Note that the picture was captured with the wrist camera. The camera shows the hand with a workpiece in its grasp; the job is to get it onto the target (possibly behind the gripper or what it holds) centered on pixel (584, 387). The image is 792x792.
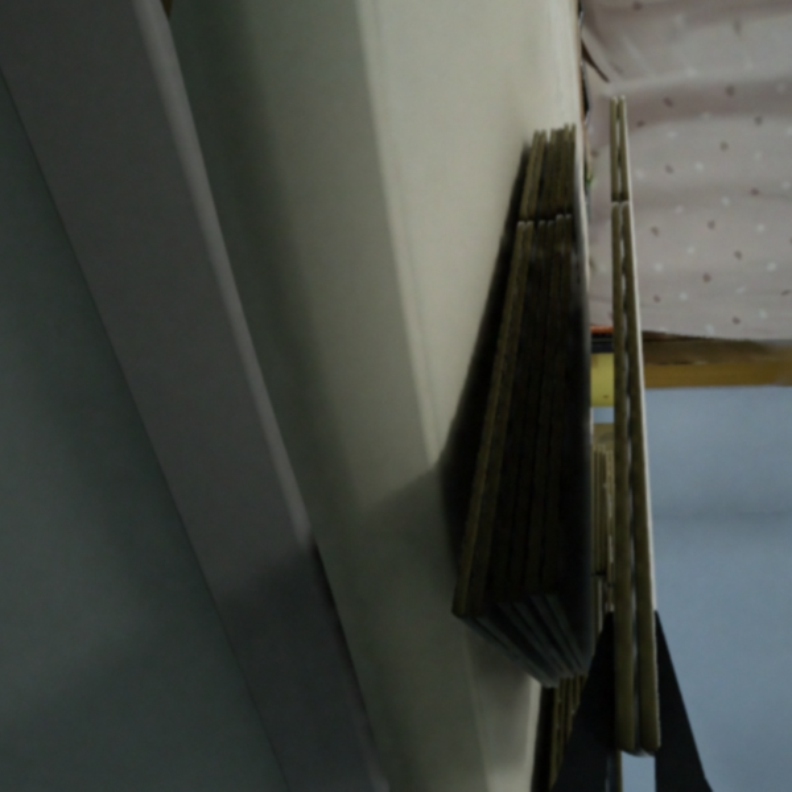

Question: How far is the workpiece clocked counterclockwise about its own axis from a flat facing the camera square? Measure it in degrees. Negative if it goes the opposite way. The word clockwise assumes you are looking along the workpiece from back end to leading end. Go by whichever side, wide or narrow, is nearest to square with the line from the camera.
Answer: -30
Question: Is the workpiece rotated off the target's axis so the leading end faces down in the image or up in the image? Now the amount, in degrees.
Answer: Down, 1°
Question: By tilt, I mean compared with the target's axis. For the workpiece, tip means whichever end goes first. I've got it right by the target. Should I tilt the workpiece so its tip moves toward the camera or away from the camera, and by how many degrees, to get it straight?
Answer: Tip toward the camera, 5°
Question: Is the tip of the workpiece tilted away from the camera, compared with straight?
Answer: Yes
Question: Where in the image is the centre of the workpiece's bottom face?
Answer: x=627, y=404
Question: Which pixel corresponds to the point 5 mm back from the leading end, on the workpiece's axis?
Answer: x=639, y=403
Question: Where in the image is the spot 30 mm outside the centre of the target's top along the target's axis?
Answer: x=643, y=385
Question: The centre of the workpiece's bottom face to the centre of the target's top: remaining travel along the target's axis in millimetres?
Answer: 20.3 mm
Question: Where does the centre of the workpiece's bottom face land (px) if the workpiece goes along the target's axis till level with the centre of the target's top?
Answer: x=581, y=405
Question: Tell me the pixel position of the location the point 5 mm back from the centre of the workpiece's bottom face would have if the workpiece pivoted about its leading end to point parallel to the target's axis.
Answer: x=639, y=404
